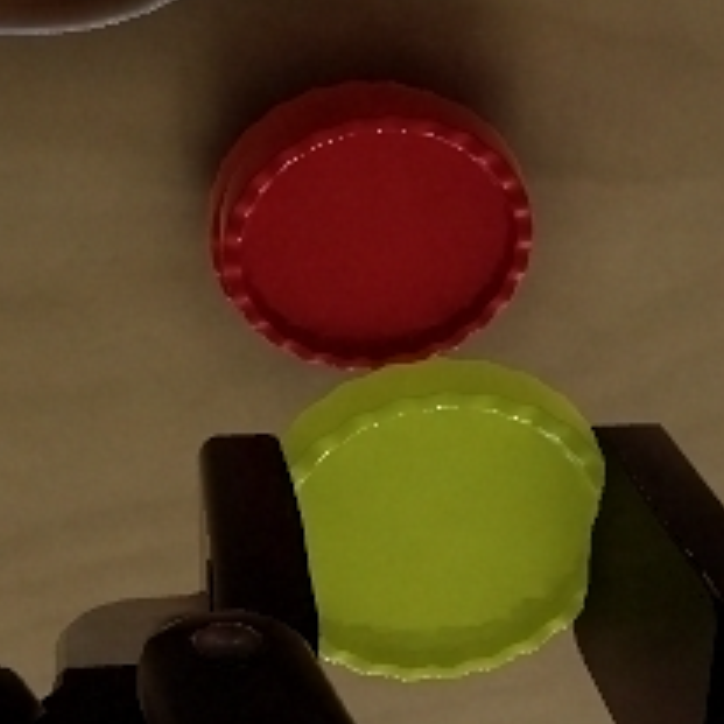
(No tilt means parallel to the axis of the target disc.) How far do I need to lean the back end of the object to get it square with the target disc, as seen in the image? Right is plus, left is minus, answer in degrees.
-2°
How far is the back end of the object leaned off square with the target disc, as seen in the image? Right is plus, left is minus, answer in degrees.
2°
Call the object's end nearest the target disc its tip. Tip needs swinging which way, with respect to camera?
Toward the camera.
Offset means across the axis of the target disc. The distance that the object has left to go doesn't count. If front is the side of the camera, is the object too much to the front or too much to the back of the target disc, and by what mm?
Too much to the back, 3.6 mm.
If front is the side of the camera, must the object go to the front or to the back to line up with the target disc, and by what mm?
To the front, 3.6 mm.
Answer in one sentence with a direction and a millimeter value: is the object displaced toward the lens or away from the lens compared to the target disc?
It is displaced 3.6 mm away from the lens.
